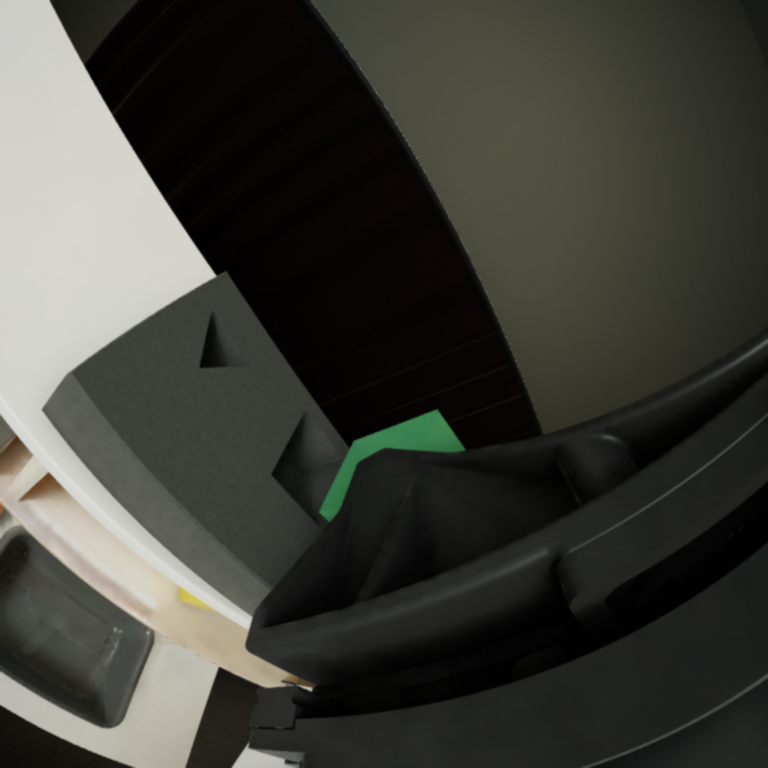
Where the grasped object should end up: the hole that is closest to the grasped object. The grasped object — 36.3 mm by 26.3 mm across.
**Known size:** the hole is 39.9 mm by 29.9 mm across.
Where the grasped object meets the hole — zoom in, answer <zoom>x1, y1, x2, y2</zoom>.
<zoom>130, 320, 470, 660</zoom>
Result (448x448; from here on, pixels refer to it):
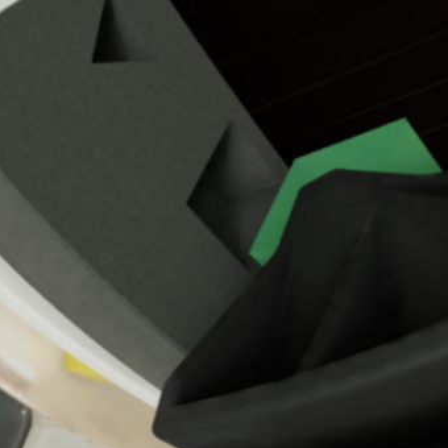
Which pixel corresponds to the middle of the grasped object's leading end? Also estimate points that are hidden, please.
(301, 232)
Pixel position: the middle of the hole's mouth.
(239, 192)
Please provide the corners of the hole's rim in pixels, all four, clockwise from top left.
(232, 117), (280, 182), (249, 272), (185, 203)
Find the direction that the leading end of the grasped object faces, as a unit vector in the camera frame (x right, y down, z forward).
[-0.78, 0.36, 0.52]
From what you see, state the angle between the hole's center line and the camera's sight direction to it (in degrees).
53.8
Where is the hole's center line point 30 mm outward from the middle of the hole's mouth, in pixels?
(323, 165)
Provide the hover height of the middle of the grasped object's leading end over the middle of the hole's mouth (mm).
17.0
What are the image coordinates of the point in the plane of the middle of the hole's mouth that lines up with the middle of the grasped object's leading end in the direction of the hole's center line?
(255, 243)
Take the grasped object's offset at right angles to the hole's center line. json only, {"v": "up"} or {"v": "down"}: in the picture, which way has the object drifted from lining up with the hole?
{"v": "down"}
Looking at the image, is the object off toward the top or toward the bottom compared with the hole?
It's off toward the bottom of the image.
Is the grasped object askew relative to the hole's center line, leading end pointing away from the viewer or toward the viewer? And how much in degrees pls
9.7° away
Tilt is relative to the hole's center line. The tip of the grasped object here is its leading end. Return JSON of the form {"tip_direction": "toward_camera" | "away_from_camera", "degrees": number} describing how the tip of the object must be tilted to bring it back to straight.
{"tip_direction": "toward_camera", "degrees": 9.7}
